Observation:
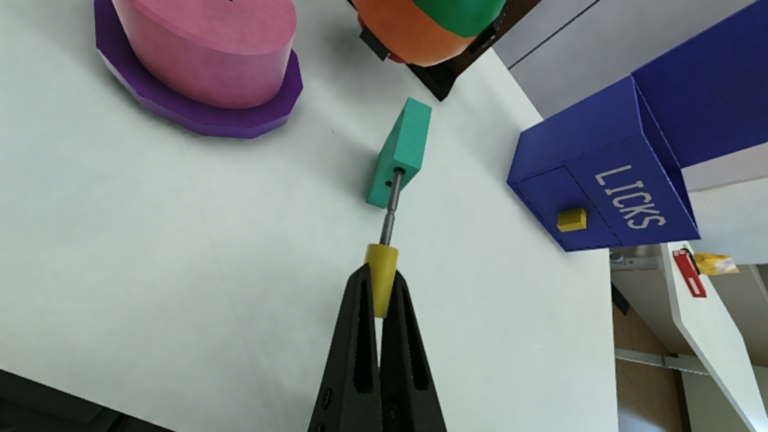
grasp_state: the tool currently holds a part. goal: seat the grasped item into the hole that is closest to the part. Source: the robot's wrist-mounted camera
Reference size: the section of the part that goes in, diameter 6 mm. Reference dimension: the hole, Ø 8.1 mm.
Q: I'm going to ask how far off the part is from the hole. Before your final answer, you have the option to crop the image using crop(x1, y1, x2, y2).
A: crop(340, 130, 440, 230)
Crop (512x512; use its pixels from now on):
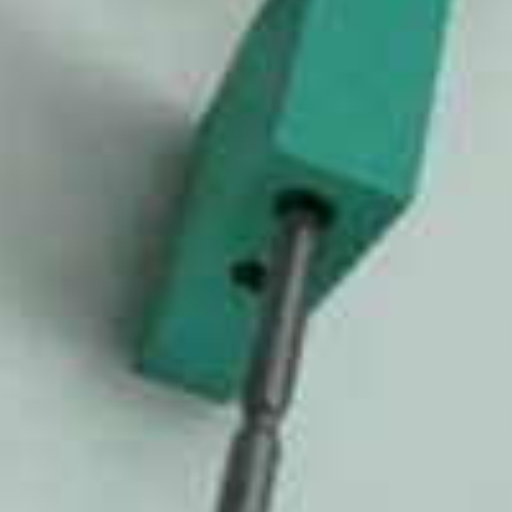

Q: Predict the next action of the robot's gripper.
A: Tilt the part's back end 7 degrees closer to the camera, pivoting on its leading end. Then guide it straight in.
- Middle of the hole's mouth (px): (303, 210)
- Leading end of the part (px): (303, 213)
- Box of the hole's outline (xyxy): [270, 189, 336, 230]
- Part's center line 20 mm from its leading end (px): (271, 367)
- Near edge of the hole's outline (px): (308, 191)
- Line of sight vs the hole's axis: 55 degrees
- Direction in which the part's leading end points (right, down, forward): [0.20, -0.94, 0.28]

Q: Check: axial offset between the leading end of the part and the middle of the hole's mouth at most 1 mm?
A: Yes
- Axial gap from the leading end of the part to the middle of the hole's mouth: 0.001 m
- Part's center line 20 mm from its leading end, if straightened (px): (270, 358)
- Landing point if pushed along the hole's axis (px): (304, 207)
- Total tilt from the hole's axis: 7 degrees
